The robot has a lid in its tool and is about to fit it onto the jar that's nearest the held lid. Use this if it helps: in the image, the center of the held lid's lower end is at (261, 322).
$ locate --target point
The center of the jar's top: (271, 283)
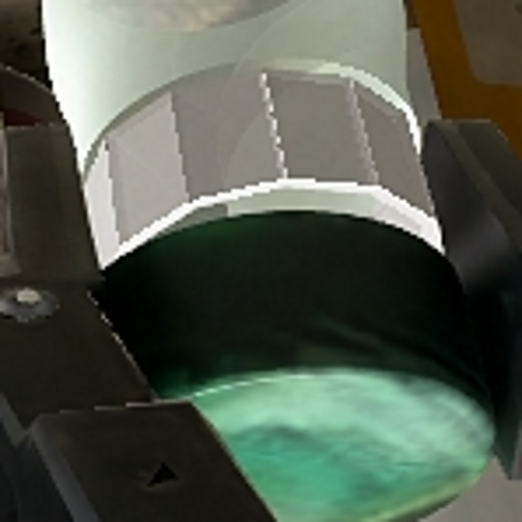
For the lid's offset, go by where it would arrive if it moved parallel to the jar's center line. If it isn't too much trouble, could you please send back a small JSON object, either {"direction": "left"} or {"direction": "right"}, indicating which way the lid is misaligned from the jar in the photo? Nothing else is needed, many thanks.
{"direction": "left"}
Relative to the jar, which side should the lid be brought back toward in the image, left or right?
Right
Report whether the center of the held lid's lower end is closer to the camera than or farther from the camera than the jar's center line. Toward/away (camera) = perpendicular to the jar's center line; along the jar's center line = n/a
farther
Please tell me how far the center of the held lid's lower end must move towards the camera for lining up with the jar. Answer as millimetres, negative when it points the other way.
2.6
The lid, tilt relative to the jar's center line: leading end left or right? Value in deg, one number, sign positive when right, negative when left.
2
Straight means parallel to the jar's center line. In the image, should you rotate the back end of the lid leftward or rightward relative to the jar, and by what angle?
Rightward, 2°
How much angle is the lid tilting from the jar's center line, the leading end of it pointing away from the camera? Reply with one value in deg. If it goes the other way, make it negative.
0
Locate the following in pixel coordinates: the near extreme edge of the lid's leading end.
(237, 209)
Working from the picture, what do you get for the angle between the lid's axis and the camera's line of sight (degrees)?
59°
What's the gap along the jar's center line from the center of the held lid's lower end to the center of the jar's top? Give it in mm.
2.8 mm
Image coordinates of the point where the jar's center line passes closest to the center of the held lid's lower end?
(275, 306)
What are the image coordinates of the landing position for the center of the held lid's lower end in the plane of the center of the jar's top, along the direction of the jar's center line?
(256, 299)
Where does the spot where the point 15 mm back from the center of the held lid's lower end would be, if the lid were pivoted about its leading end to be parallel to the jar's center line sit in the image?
(286, 453)
